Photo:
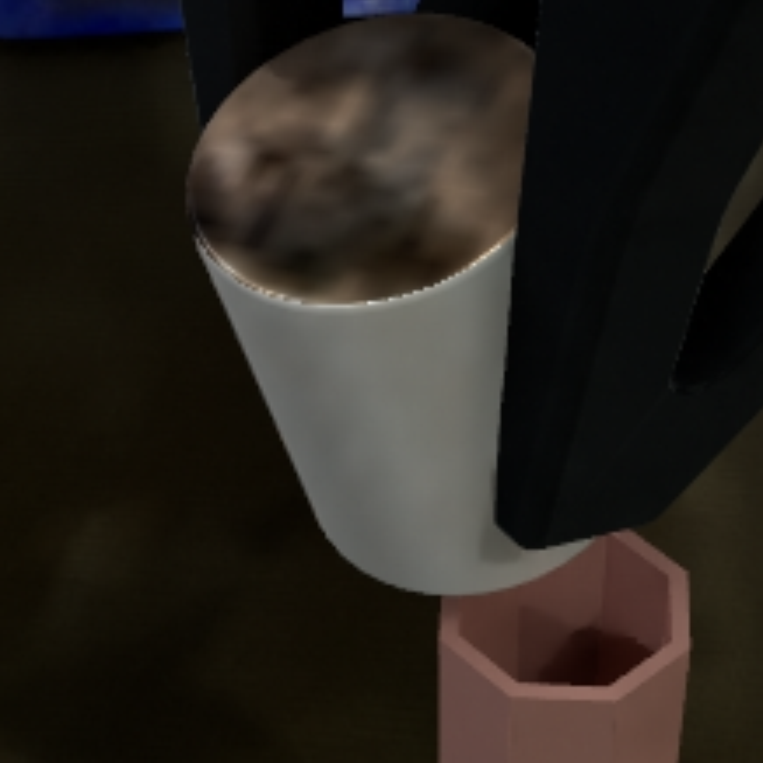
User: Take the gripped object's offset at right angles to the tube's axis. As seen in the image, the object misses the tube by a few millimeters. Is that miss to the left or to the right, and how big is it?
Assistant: To the left, 7.4 mm
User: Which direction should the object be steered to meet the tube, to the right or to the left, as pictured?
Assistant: It should be steered to the right.
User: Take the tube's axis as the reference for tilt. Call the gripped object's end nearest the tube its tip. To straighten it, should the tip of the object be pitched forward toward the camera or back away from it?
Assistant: The tip should be pitched forward toward the camera.
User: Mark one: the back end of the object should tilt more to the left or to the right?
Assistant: right
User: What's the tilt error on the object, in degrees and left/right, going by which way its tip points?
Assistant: 11° right
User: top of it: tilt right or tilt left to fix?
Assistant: right
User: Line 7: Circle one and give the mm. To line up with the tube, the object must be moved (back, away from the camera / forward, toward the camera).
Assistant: Forward, toward the camera, 3.6 mm
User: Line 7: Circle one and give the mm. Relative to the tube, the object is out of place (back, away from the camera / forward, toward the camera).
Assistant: Back, away from the camera, 3.6 mm
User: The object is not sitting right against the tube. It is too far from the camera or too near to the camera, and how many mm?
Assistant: Too far from the camera, by 3.6 mm.
